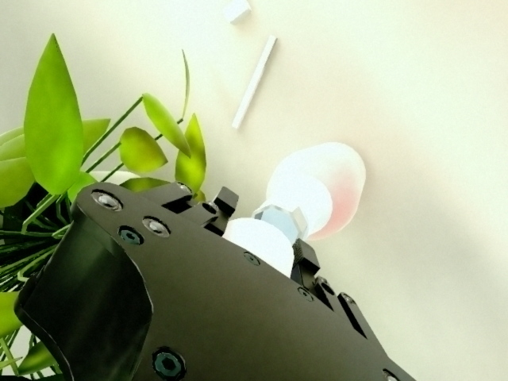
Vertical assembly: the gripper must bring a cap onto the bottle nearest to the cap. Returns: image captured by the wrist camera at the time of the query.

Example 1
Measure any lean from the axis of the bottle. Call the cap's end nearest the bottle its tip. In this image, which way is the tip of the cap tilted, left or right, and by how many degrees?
Left, 5 degrees
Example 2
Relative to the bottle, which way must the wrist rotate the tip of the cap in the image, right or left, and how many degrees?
Right, 5 degrees
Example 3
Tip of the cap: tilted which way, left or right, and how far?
5° to the left
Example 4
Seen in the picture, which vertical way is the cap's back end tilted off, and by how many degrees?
Down, 20°
